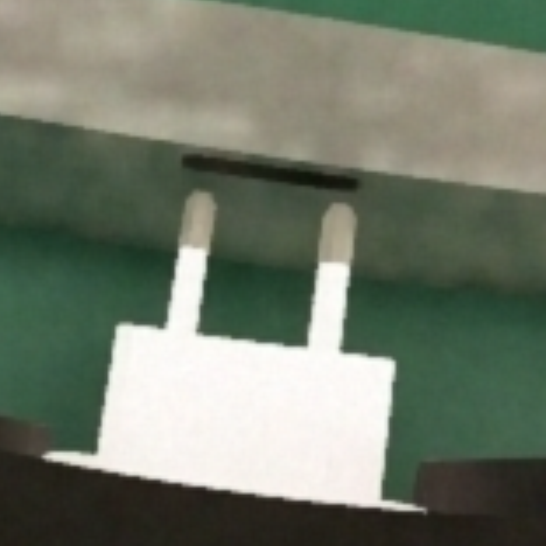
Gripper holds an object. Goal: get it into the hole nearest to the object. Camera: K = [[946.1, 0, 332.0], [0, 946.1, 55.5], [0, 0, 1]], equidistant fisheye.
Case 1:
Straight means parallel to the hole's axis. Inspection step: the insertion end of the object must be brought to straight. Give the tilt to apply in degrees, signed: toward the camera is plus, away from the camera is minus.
-6°
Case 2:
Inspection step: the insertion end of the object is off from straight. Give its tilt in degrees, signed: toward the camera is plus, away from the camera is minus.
6°
